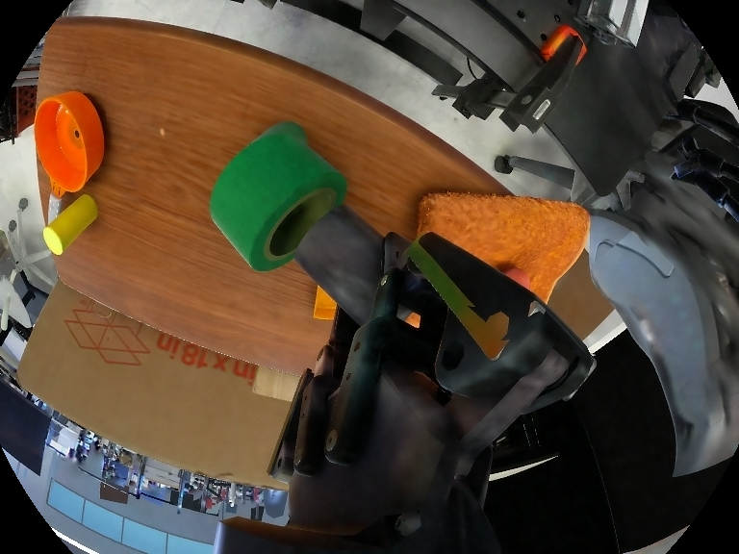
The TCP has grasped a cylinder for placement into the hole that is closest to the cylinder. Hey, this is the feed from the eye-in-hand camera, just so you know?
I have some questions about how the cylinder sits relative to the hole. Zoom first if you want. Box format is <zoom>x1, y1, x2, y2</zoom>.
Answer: <zoom>180, 120, 440, 380</zoom>
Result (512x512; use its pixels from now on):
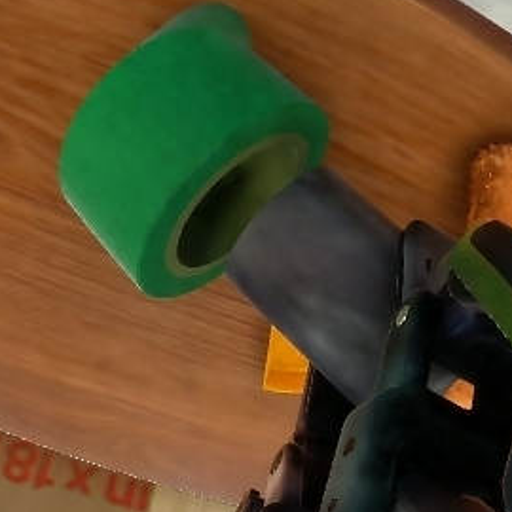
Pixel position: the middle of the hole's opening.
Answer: x=240, y=208
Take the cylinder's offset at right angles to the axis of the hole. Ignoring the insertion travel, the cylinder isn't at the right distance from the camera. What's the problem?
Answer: It's too close to the camera.
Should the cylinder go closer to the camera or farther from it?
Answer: Farther
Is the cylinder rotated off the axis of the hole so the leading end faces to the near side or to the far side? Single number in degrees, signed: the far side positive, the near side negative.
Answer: 0
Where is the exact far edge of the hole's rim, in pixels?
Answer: x=259, y=226
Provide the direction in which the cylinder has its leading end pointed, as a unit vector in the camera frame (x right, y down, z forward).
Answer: [-0.73, -0.68, 0.08]
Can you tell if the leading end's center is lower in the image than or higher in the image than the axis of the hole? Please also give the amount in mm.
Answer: 4.7 mm higher
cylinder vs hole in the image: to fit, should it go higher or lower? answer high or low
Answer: low
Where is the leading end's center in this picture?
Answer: x=281, y=225
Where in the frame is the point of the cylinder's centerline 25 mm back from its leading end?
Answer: x=346, y=286
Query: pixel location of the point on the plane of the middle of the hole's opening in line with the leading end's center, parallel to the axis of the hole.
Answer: x=249, y=193
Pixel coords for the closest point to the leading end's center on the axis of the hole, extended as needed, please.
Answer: x=272, y=240
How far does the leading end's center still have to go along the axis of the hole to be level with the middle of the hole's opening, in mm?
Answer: 13.9 mm
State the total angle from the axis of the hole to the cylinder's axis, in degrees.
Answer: 1
